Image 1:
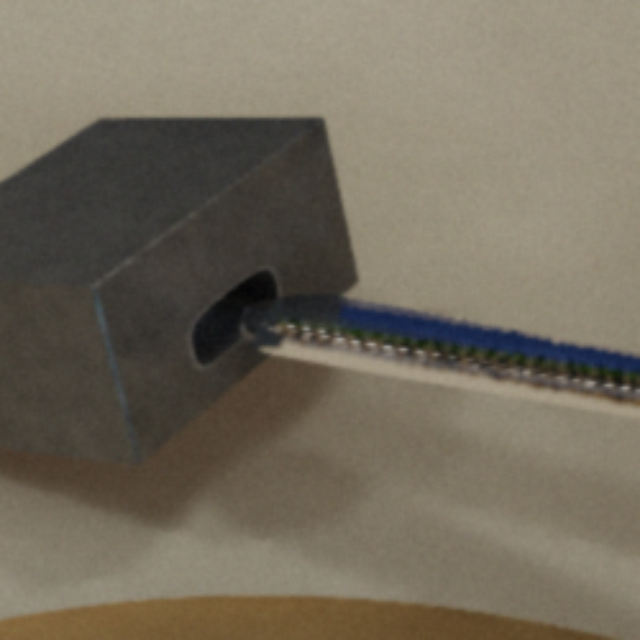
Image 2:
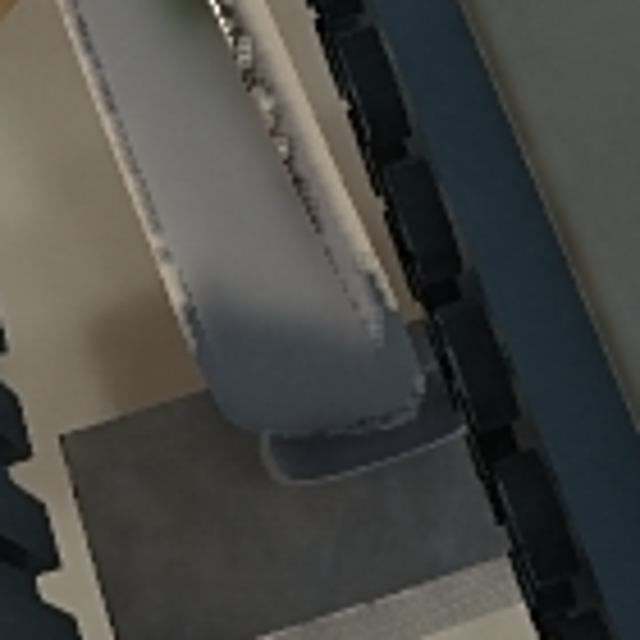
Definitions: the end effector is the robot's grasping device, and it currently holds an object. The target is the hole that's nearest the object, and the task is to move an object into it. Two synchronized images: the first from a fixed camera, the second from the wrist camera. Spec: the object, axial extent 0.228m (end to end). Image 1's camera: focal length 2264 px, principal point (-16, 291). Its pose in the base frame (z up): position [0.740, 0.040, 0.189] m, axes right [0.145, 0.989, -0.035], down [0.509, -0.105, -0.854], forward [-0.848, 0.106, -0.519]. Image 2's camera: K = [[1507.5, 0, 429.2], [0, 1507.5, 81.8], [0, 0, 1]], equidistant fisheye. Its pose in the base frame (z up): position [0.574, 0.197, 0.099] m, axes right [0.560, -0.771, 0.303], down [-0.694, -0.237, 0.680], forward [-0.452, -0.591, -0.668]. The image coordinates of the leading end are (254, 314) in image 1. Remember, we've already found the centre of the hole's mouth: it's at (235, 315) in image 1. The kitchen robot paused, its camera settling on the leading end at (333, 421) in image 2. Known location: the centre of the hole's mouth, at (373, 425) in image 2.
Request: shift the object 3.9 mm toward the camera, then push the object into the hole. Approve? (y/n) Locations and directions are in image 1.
No. Tilt the object's rear end 6.0° up in the image and 4.4° toward the camera, pivoting on its leading end. Then make that move, and slide it straight in.
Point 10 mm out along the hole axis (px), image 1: (296, 319)
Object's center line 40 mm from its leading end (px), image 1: (521, 364)
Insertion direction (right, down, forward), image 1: [-0.75, -0.05, 0.67]
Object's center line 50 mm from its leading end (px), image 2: (225, 164)
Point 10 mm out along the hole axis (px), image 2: (365, 399)
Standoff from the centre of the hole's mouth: 0.5 mm
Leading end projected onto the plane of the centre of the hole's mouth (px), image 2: (333, 422)
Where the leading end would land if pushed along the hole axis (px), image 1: (252, 314)
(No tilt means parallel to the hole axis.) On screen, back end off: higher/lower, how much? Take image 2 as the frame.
Higher, 6.6°
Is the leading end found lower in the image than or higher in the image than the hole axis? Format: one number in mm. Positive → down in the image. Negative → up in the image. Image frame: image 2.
-0.3
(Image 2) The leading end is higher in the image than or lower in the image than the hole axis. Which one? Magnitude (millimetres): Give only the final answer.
Higher, 0.3 mm
